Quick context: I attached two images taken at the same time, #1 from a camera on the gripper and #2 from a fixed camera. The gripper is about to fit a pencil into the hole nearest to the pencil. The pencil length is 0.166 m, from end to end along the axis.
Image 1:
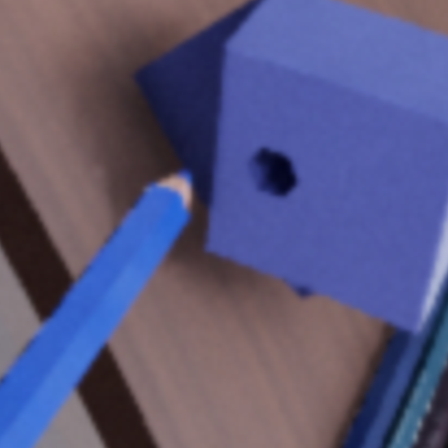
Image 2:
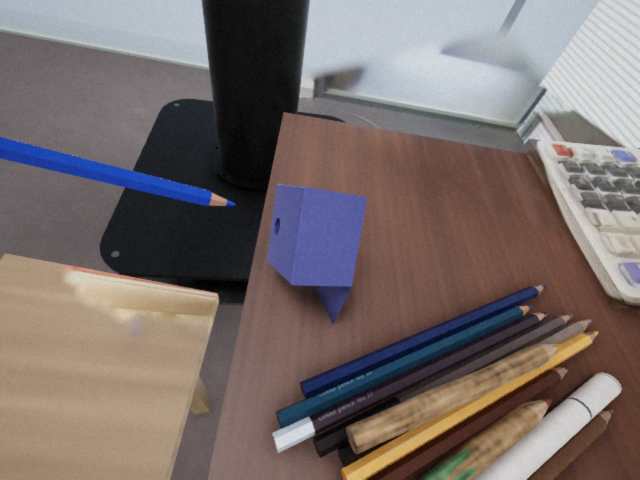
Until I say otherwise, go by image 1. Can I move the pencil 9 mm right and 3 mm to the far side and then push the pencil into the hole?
No. Swing the pencil's rear end 8° to the far side, pivoting on its leading end. Then make that move, and slide it straight in.

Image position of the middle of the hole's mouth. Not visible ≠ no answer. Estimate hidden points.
[272, 172]

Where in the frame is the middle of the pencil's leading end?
[187, 175]

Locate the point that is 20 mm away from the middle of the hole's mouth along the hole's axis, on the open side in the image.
[227, 237]

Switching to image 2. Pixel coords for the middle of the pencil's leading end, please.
[234, 204]

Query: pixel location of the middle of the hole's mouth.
[277, 226]

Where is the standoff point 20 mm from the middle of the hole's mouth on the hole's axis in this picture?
[231, 221]

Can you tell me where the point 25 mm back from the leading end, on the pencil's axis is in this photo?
[174, 190]

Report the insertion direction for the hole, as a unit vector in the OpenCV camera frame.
[0.90, 0.08, 0.43]

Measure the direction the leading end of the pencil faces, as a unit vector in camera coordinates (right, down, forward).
[0.84, 0.18, 0.52]

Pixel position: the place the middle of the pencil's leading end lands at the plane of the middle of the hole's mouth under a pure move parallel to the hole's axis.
[274, 209]

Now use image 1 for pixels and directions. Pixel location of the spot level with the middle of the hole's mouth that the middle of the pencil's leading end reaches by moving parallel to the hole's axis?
[230, 119]

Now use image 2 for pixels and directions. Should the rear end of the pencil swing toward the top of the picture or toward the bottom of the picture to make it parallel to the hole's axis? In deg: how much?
6° down
